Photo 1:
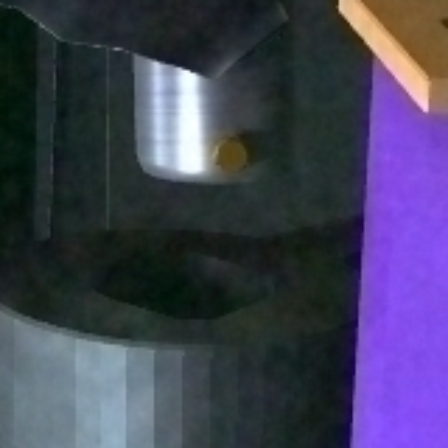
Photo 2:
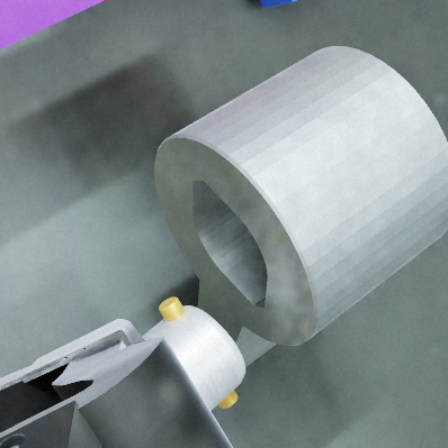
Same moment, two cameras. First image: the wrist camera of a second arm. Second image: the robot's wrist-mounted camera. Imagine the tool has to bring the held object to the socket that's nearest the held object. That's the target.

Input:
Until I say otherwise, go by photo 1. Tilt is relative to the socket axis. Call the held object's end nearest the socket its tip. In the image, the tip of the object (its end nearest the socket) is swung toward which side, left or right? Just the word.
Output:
right
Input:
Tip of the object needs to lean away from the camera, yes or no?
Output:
Yes
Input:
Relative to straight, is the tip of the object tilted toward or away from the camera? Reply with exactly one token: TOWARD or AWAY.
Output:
TOWARD
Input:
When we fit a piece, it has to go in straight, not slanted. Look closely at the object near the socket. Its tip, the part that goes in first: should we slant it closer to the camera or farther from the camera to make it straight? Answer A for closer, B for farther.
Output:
B
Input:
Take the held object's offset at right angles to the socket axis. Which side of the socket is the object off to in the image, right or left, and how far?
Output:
Right, 3.9 mm
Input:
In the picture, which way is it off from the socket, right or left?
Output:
right
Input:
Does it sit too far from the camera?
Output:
Yes.
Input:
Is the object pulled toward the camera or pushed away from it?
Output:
pushed
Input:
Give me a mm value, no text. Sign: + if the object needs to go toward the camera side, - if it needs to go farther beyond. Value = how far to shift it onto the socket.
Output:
17.9
